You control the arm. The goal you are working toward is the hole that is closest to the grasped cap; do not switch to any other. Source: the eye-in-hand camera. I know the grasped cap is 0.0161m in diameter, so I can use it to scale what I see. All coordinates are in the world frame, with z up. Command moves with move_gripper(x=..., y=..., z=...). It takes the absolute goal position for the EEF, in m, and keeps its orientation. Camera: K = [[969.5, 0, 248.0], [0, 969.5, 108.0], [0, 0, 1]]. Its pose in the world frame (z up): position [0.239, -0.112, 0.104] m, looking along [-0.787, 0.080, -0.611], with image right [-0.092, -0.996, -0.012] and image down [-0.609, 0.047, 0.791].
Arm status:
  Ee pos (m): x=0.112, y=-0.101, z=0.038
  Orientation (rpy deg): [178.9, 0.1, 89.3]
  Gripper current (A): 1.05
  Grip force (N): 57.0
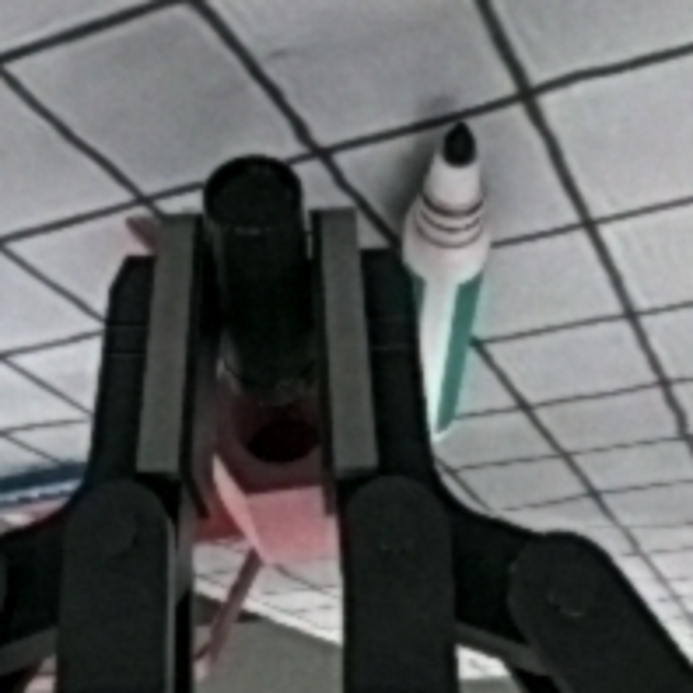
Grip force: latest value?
57.0 N
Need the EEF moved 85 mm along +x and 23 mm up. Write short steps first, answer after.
Now at x=0.112, y=-0.101, z=0.038
Move by x=0.085, y=0.000, z=0.023
x: 0.112 + 0.085 = 0.197
y: -0.101 + 0.000 = -0.101
z: 0.038 + 0.023 = 0.061
=> move_gripper(x=0.197, y=-0.101, z=0.061)
